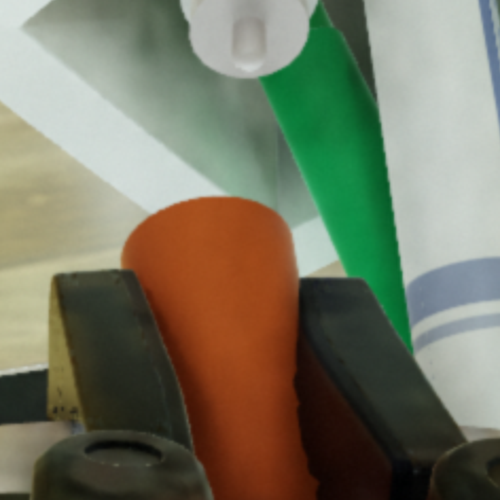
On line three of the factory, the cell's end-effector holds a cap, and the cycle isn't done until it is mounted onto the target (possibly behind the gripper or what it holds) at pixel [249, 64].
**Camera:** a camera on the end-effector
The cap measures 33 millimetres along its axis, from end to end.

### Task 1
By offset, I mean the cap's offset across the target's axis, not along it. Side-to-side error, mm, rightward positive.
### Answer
-4.8 mm

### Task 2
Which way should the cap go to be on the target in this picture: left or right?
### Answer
right

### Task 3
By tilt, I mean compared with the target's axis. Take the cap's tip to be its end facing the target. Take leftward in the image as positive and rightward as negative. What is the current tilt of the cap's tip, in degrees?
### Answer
5°

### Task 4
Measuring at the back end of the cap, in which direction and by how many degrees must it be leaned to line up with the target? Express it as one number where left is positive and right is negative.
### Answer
+5°

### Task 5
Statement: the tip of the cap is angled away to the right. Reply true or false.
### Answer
false

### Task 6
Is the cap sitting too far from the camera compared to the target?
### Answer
No

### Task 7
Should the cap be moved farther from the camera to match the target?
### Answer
Yes

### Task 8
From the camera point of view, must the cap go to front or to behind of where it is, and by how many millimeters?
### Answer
To behind, 2.0 mm
